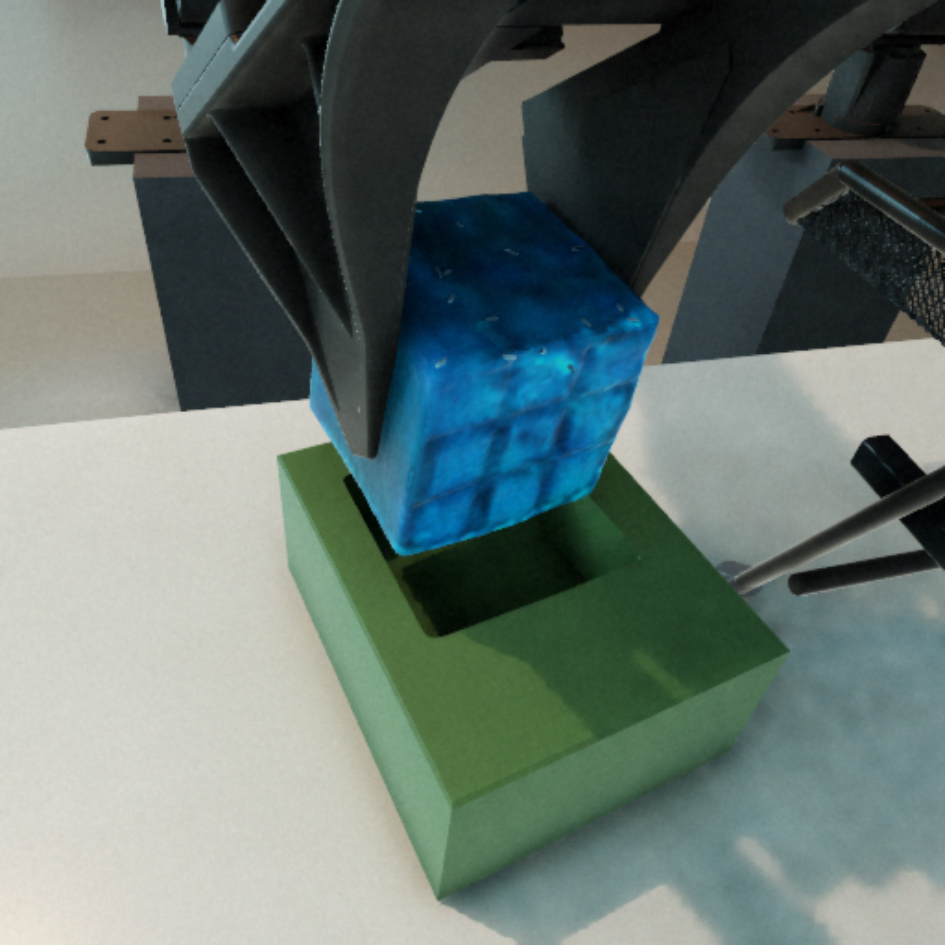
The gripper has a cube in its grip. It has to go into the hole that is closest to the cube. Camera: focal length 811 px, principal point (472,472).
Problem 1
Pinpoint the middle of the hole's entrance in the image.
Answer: (487,517)

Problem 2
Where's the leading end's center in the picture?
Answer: (450,450)

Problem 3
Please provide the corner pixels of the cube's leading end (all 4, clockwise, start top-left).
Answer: (306,405), (490,361), (596,495), (399,565)

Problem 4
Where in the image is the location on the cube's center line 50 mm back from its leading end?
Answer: (486,302)

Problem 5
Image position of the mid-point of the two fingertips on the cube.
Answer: (478,425)

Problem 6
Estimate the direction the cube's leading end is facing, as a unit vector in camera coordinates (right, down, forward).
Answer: [-0.18, 0.66, 0.73]

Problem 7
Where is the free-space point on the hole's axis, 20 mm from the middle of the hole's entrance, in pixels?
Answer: (494,467)

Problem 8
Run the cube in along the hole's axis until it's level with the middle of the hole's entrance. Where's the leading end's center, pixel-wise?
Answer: (446,502)

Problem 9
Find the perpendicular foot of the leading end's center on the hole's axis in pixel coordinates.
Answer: (495,466)

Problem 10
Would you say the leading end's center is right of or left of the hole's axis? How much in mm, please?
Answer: left, 12.5 mm

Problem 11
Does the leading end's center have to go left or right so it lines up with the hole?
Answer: right

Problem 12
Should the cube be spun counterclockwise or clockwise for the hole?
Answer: Clockwise

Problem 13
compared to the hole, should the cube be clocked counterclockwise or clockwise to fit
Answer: clockwise

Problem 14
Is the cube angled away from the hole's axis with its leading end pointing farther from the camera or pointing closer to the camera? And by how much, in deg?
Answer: farther, 4°

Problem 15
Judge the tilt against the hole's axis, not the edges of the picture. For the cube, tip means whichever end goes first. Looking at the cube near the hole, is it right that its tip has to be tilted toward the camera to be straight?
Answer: Yes

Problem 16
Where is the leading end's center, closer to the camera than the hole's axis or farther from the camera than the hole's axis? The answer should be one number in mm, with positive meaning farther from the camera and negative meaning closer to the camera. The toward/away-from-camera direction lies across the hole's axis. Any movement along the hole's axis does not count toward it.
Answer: 4.5

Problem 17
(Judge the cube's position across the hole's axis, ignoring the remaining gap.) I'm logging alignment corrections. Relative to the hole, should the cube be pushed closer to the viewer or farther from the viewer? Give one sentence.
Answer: It should be pushed closer to the viewer.
